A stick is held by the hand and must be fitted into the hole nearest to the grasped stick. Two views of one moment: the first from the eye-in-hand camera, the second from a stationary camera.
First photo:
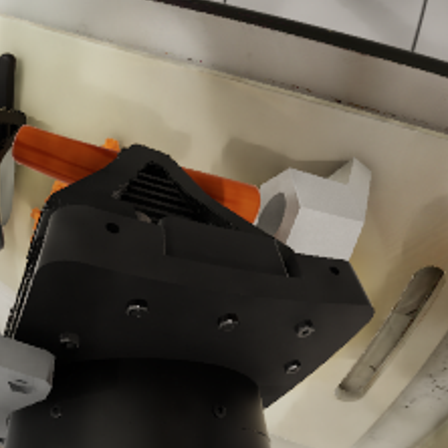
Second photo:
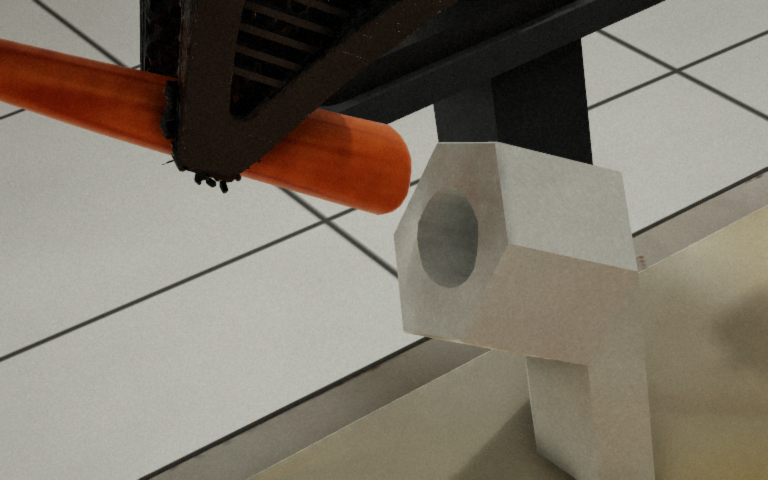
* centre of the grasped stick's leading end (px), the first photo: [249, 215]
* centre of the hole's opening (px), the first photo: [269, 220]
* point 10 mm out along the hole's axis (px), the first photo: [250, 215]
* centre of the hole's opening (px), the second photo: [448, 238]
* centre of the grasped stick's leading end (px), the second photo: [393, 173]
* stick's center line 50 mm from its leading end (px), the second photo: [198, 122]
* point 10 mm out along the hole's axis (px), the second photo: [411, 231]
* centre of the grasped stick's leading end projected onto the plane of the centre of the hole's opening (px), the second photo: [452, 186]
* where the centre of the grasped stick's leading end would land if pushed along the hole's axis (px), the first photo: [281, 224]

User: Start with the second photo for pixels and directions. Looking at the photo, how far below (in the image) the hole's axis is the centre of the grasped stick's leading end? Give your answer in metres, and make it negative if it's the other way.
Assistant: -0.012

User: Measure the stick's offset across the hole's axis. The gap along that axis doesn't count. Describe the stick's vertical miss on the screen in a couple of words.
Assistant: Too far up

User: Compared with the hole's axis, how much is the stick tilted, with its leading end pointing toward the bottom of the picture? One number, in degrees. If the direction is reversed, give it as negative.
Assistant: 1.5

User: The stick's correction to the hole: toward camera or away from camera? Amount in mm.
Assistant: Toward camera, 3 mm.

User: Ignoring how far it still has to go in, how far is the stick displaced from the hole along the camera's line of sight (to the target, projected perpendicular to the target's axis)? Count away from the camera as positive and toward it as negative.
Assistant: +3 mm
